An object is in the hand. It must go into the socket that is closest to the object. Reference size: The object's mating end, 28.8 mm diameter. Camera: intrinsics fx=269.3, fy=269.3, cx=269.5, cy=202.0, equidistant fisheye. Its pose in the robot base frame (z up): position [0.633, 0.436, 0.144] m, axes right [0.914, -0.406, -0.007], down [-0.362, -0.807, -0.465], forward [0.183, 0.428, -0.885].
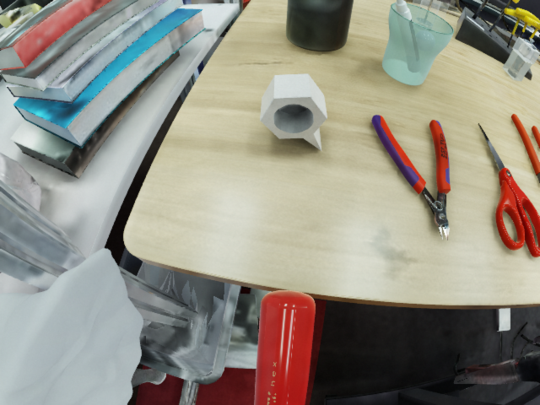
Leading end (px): [289, 290]
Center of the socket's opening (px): [293, 119]
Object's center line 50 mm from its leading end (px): [281, 378]
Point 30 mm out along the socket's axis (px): [294, 151]
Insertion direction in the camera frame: [0.03, -0.88, 0.46]
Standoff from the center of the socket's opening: 120 mm
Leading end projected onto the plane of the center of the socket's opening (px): [289, 119]
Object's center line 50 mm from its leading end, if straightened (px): [286, 386]
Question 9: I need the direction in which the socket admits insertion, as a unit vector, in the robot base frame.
[0.44, 0.90, 0.00]
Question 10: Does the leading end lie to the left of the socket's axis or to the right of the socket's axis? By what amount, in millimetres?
Left, 3 mm
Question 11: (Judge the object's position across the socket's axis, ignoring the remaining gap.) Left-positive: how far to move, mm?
-3 mm
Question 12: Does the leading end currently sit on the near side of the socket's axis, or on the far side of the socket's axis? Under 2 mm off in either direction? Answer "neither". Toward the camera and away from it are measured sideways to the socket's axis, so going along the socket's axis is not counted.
neither
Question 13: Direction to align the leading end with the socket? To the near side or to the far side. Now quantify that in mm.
0 mm
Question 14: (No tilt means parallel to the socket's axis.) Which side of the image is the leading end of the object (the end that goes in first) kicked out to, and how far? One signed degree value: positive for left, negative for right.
-3°
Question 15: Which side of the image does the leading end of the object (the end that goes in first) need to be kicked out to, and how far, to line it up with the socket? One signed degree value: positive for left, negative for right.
3°
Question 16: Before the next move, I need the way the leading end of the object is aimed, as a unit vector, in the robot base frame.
[0.46, 0.85, 0.26]
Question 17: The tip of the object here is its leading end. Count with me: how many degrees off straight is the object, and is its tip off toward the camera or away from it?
15 degrees, toward the camera.
